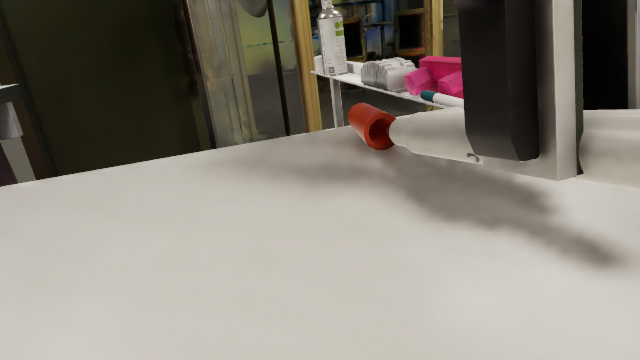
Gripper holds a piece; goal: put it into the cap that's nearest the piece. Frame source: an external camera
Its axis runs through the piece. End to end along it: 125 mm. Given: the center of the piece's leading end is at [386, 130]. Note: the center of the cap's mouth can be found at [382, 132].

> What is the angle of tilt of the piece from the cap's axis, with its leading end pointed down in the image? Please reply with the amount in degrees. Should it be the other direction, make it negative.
+10.0

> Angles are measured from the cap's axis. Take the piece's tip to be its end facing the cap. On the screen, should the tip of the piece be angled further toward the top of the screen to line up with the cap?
Yes

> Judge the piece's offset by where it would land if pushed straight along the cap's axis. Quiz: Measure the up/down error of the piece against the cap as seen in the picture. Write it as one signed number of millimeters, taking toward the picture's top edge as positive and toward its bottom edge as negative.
+1.3 mm

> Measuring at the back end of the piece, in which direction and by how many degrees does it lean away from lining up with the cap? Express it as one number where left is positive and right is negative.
-8.7°

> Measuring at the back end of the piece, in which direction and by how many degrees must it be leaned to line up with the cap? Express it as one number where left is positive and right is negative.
+8.7°

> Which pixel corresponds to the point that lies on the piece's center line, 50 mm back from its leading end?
[461, 136]

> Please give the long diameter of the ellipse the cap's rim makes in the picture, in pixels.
29 px

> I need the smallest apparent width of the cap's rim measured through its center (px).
26 px

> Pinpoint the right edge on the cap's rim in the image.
[396, 131]

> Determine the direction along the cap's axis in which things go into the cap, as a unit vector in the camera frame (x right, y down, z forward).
[-0.17, -0.33, 0.93]

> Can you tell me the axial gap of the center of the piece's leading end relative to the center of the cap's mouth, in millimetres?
2.8 mm

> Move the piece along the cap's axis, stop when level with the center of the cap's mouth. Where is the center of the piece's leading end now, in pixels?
[384, 129]
